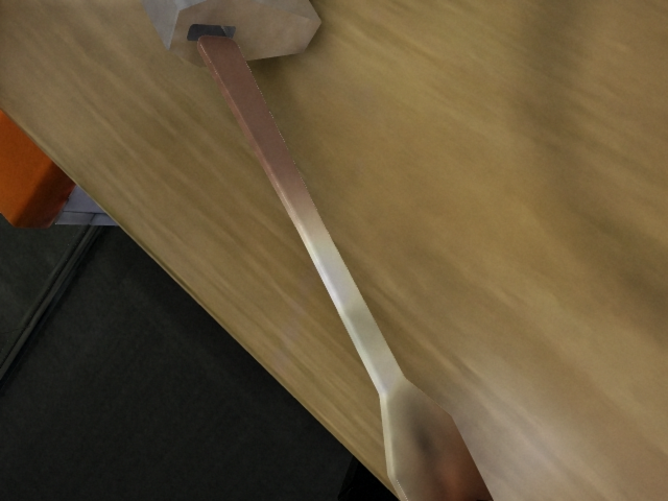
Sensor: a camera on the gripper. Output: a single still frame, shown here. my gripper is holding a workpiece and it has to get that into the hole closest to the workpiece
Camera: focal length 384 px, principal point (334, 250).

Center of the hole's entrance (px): (212, 33)
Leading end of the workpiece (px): (214, 38)
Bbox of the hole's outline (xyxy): [185, 23, 237, 42]
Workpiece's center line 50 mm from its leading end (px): (294, 195)
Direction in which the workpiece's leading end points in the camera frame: [-0.46, -0.88, 0.12]
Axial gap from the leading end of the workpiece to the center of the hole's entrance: 2.9 mm
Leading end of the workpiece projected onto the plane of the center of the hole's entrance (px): (209, 30)
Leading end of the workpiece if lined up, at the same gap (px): (216, 41)
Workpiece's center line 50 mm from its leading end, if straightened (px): (302, 193)

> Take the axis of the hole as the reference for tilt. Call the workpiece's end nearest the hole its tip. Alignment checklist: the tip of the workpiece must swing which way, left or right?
left

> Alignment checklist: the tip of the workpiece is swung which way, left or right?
right

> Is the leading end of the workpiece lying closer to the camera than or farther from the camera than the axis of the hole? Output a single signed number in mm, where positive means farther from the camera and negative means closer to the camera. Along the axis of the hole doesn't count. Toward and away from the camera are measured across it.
-1.5

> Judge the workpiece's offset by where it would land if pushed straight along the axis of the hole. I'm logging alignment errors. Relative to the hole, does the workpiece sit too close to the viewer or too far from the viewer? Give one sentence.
It sits too close to the viewer.

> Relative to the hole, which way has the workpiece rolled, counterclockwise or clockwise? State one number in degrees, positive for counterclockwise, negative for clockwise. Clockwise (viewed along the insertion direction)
1

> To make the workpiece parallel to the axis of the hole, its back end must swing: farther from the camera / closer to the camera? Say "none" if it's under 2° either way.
none

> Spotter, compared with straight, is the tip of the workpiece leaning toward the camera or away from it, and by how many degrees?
Away from the camera, 2°
